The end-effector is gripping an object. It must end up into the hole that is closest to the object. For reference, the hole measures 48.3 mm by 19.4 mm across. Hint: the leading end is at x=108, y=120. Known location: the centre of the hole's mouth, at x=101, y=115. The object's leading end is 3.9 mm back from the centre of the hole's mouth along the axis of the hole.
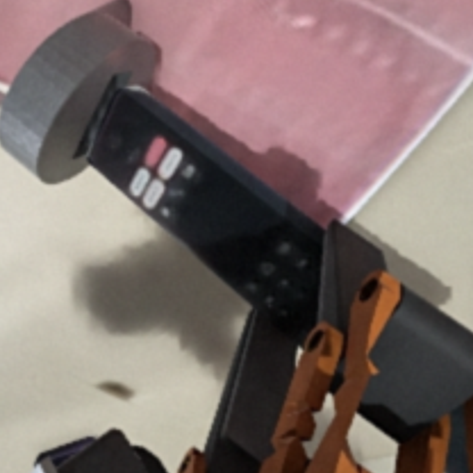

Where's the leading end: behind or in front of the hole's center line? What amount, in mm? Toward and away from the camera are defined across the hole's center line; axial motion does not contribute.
Hard to tell from this view: probably between 6.0 mm in front and 7.0 mm behind. I'd look again from closer, or from another side.

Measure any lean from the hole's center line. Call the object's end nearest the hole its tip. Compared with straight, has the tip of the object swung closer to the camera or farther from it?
farther

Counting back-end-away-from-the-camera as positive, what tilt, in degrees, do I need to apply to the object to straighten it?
3 degrees

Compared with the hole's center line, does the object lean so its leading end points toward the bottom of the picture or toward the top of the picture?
Up

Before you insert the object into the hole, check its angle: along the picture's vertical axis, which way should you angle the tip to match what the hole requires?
Down

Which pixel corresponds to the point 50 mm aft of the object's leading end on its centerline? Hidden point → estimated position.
x=191, y=189

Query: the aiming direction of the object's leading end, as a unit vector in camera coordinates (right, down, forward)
[-0.75, -0.60, 0.27]

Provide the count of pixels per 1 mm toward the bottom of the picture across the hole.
2.2

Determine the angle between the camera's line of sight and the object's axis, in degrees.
67 deg

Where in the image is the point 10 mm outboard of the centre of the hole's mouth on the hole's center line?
x=118, y=128

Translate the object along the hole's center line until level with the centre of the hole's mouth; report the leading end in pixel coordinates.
x=101, y=115
